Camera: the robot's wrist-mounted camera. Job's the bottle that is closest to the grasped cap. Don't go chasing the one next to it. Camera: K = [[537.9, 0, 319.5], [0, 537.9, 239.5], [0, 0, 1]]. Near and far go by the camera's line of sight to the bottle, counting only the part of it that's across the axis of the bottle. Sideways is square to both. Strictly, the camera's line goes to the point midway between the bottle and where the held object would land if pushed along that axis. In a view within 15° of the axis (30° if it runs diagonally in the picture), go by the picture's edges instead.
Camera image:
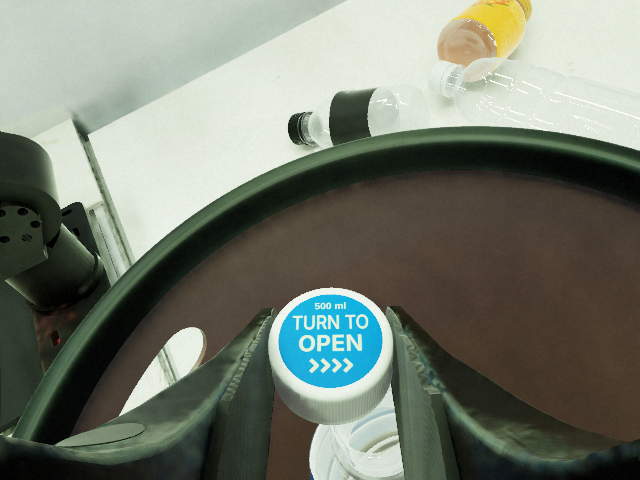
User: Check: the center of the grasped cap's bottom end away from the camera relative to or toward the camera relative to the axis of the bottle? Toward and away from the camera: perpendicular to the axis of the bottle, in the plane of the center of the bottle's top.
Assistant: Away

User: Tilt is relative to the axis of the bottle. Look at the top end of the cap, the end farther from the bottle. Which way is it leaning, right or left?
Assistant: Right

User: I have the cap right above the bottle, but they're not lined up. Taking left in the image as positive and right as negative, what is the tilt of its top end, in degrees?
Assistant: -9.9°

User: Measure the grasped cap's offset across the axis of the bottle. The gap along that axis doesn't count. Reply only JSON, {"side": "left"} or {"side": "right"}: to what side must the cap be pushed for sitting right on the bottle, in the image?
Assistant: {"side": "right"}

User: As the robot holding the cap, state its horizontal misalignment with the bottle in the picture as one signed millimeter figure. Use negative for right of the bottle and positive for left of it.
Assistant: +4 mm
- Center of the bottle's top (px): (371, 412)
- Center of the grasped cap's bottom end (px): (332, 365)
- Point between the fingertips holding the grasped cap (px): (330, 303)
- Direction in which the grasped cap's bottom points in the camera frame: [0.05, 0.62, 0.78]
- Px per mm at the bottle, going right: 3.6
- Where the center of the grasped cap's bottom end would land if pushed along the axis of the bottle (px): (347, 396)
